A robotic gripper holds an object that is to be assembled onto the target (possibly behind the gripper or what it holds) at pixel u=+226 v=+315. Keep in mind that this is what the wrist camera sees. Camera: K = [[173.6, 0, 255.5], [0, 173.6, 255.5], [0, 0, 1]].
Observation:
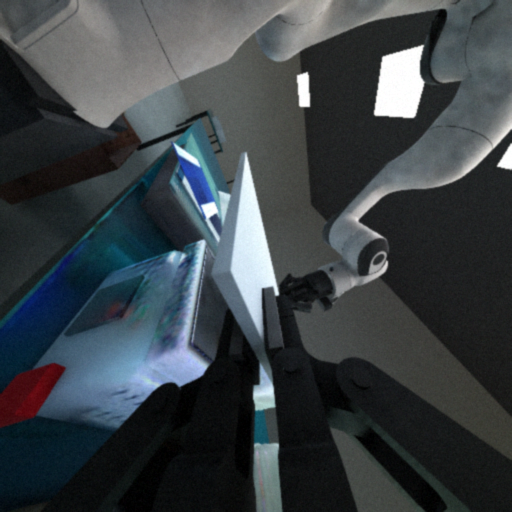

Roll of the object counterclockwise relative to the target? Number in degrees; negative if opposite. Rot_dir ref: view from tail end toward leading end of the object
+1
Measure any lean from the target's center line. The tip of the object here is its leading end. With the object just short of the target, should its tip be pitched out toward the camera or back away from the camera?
Out toward the camera
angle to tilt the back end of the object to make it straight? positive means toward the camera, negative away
-2°
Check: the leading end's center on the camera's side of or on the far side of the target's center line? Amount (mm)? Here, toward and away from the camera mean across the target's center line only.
Unclear from this view: probably between 13.0 mm to the camera's side and 1.0 mm to the far side. A closer look or another angle would help.
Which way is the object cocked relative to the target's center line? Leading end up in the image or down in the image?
Up
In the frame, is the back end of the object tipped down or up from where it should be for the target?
down
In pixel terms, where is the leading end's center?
(268, 292)
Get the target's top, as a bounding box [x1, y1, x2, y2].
[183, 239, 251, 404]
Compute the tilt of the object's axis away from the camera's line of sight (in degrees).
85
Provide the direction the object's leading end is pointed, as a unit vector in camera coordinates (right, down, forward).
[-0.97, 0.19, 0.12]
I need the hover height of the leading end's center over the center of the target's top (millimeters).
51.6
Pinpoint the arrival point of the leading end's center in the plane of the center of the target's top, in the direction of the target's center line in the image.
(222, 307)
